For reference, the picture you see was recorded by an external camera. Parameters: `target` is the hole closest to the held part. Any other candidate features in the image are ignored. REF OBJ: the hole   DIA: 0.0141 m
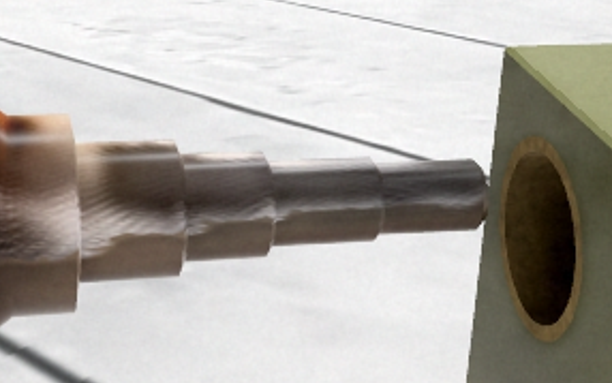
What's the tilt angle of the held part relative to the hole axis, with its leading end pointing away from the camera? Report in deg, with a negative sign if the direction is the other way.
-4
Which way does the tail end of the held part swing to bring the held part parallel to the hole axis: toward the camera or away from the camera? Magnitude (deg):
4° toward
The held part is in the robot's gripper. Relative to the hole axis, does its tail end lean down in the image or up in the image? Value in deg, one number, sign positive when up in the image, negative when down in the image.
0
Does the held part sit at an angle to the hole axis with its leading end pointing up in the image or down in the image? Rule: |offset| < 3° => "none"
none
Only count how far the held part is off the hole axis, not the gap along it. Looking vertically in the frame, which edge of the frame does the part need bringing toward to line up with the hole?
The bottom edge
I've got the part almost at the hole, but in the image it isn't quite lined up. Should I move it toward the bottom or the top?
bottom
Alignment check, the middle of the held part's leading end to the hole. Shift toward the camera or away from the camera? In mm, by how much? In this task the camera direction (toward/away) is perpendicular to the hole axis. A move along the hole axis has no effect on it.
0.4 mm toward
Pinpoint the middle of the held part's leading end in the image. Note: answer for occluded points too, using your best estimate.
(480, 194)
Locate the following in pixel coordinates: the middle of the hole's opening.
(538, 238)
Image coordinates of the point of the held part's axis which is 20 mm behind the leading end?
(234, 205)
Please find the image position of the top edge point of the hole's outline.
(531, 150)
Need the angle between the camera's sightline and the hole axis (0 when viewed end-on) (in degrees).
67
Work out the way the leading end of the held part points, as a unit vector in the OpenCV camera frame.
[0.98, -0.03, 0.21]
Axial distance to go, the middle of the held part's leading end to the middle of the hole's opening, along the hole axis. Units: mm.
4.6 mm
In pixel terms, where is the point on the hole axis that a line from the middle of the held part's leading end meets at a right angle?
(485, 241)
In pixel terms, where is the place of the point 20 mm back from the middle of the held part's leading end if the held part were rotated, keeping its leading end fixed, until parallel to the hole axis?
(237, 206)
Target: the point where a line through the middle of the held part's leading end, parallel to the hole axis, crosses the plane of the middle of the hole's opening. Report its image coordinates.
(533, 191)
